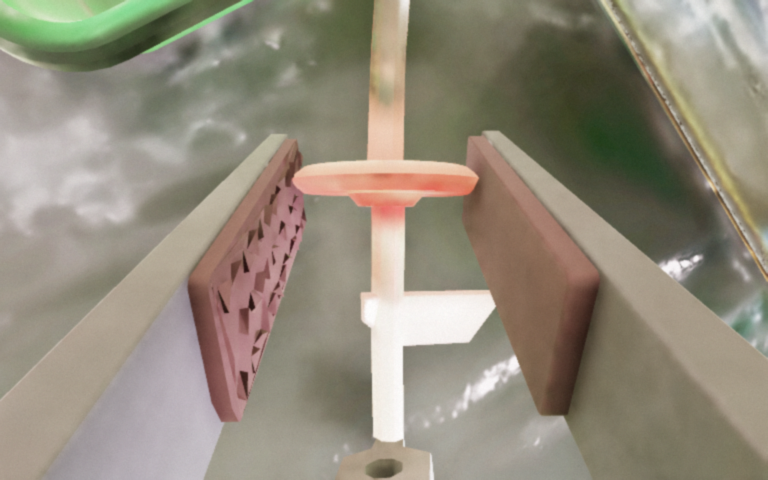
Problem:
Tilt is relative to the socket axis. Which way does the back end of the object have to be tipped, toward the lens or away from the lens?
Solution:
Away from the lens
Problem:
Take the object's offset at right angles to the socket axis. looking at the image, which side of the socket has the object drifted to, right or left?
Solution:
right
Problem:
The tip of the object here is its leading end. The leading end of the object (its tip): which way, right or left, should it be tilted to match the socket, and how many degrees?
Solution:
Right, 7°
